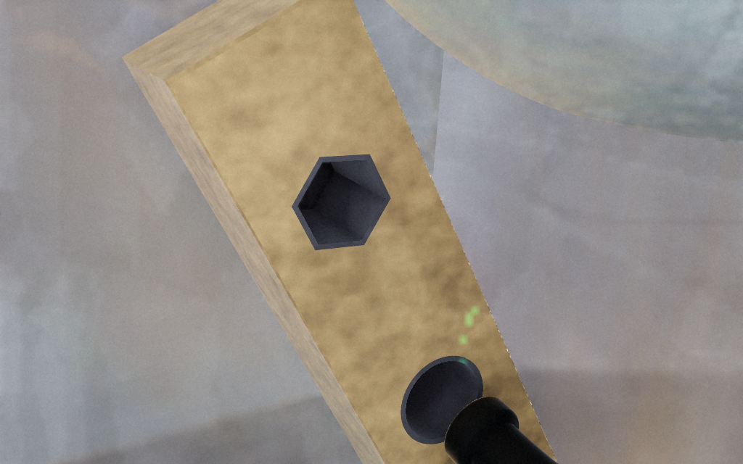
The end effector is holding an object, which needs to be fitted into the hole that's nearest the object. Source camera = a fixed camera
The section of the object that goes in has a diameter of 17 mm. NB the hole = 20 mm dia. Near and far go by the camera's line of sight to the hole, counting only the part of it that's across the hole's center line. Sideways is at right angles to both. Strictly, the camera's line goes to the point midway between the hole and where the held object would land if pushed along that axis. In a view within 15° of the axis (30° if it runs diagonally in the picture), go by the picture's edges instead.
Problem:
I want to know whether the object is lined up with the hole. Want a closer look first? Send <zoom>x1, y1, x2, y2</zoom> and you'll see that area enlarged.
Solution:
<zoom>390, 304, 550, 464</zoom>
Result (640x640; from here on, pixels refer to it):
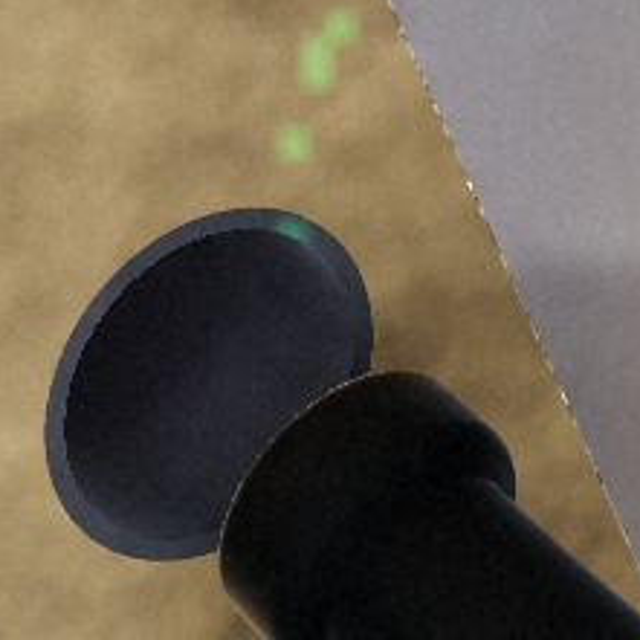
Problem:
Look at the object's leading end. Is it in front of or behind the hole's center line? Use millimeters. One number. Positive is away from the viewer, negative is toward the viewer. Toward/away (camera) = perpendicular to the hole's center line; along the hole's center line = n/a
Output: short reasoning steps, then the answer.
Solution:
Leading end at [328, 485], hole at [212, 386]
Gap along the axis ≈ 13.0 mm
Pushed straight in, it lands at [205, 383]
Its miss has a component of 7.0 px toward the viewer
Scale that way ≈ 12.69 px/mm
Offset = 7.0 / 12.69 = 0.6 mm
Answer: -0.6
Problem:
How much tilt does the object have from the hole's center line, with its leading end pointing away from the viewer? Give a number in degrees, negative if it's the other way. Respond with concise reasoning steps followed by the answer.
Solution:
Leading end at [328, 485]
10 mm back along its center line: [444, 597]
If it were straight, that would be at [431, 571]
The difference has a component of 31.3 px away from the viewer
At about 13.02 px/mm, that's 31.3 / 13.02 = 2.4 mm
Its back end leans asin(2.4 / 10) = 14° that way, so its leading end points toward the viewer
Answer: -14
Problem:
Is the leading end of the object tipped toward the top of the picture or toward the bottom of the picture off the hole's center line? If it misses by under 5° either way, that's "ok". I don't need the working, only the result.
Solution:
ok
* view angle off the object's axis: 59°
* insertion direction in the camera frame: [-0.47, -0.29, 0.83]
